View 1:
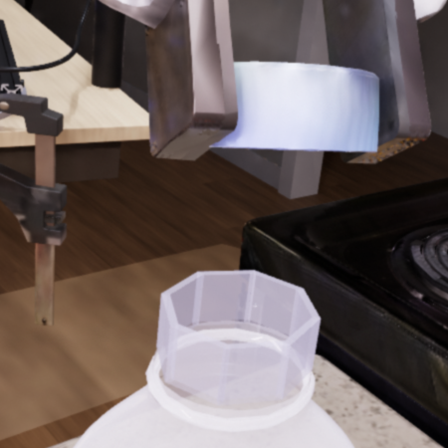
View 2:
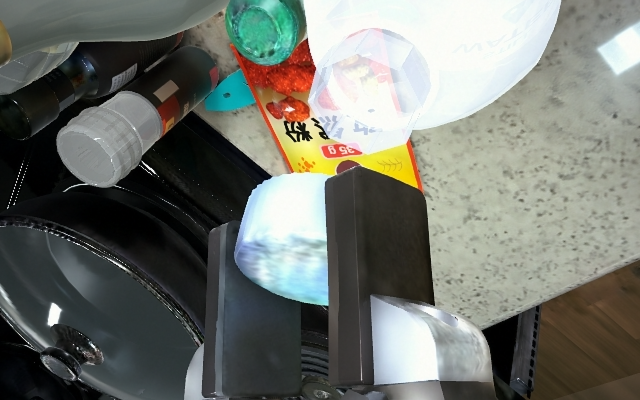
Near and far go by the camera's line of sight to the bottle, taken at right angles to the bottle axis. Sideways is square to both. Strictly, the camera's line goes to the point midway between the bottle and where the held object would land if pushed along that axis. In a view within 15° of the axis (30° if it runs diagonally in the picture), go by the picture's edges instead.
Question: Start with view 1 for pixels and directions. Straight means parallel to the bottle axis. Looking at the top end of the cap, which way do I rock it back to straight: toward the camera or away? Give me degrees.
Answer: Toward the camera, 18.7°

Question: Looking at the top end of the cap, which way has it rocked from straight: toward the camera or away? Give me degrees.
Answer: Away from the camera, 18.7°

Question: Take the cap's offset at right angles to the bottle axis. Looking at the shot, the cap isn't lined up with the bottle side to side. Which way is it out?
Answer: Right

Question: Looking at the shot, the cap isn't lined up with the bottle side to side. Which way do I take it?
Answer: Left

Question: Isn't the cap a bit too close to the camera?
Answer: No

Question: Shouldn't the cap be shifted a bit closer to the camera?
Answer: Yes

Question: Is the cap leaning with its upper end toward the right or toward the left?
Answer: Its upper end is leaning toward the left.

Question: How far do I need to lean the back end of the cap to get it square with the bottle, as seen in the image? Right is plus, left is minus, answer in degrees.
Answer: 5.7°

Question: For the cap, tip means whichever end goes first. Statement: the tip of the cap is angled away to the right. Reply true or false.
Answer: true
